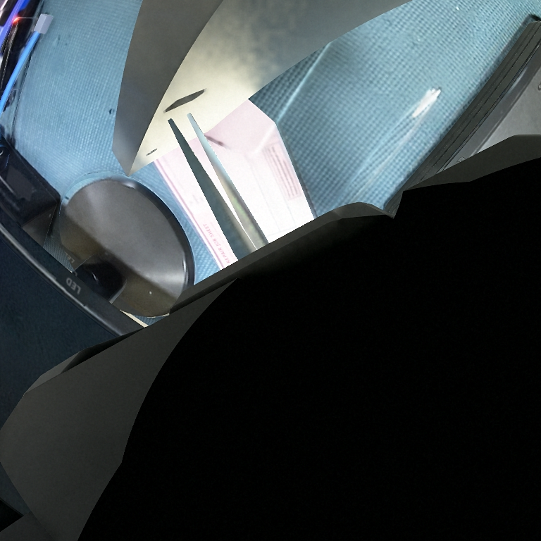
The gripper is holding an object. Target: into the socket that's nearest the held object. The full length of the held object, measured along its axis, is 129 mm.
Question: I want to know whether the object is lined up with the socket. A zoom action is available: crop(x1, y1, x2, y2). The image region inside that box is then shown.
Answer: crop(100, 50, 260, 210)
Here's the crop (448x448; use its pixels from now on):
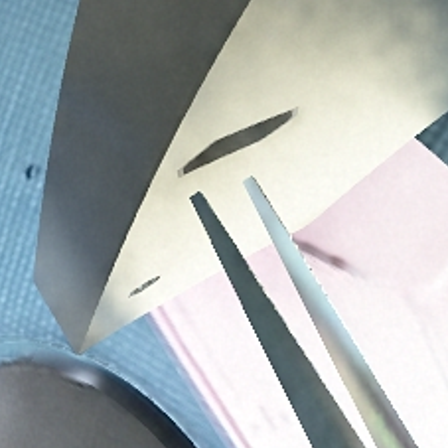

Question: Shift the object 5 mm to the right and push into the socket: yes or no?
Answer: No. Tilt the object's tail end 14 degrees away from the viewer, pivoting on its leading end. Then make that move, and push it straight in.

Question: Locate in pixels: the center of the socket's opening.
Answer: (238, 140)

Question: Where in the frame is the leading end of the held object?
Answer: (221, 185)

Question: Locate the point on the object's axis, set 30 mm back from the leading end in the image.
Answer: (334, 381)

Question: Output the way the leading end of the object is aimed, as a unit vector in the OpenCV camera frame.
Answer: [-0.49, -0.85, -0.17]

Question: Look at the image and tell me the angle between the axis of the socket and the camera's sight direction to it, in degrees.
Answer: 75 degrees

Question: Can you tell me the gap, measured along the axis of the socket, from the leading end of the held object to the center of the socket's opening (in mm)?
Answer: 4 mm

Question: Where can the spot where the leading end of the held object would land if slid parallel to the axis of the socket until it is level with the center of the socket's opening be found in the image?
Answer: (206, 159)

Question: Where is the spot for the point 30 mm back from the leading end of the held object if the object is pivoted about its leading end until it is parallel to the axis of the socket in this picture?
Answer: (337, 382)

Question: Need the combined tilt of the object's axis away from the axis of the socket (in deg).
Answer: 14 degrees
